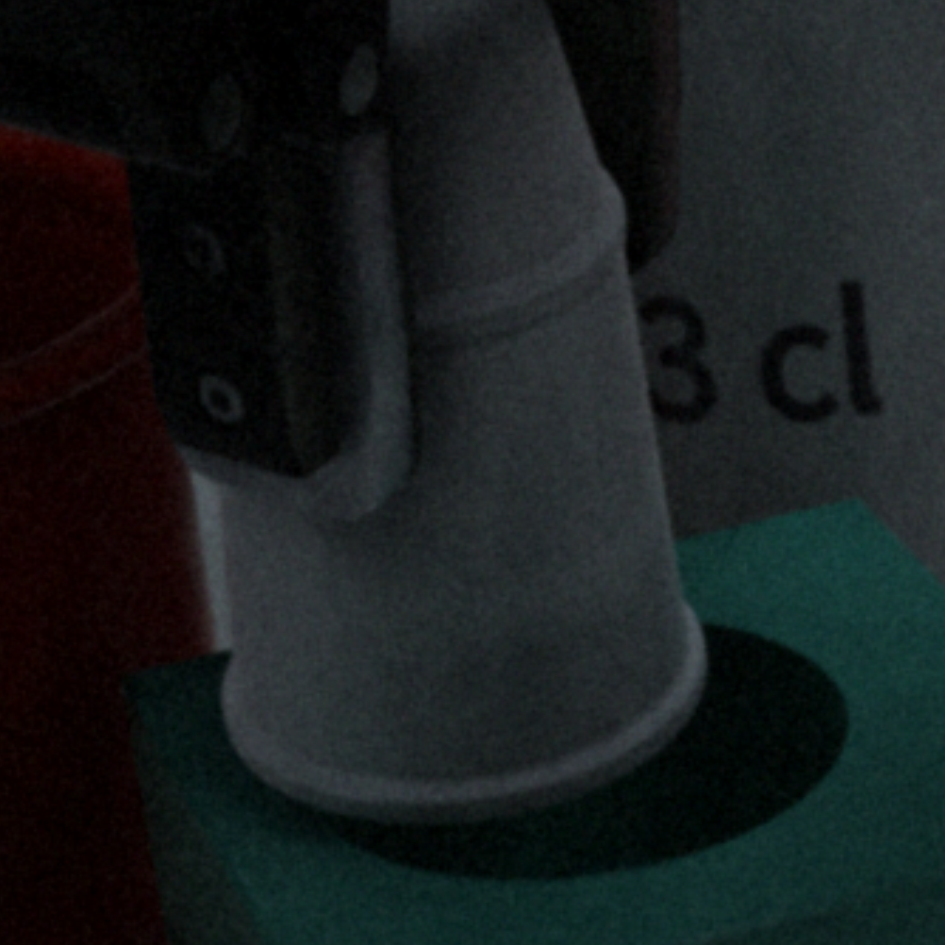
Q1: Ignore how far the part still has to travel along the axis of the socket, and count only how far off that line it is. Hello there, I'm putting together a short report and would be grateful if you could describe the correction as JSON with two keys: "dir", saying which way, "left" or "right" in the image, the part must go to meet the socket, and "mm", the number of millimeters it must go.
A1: {"dir": "right", "mm": 9.6}

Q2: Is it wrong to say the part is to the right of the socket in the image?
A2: Yes

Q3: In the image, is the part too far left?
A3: Yes

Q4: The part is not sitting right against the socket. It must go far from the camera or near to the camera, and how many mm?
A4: Near to the camera, by 5.6 mm.

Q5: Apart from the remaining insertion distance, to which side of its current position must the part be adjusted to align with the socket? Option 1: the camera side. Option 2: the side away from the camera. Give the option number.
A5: 1

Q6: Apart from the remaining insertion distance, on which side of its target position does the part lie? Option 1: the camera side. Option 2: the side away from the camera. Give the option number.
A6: 2

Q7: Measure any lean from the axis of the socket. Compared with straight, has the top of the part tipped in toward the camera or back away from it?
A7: It has tipped 6 degrees in toward the camera.

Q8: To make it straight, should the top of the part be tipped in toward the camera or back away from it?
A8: It should be tipped 6 degrees back away from the camera.

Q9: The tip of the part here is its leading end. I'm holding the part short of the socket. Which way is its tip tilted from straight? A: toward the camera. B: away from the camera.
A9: B
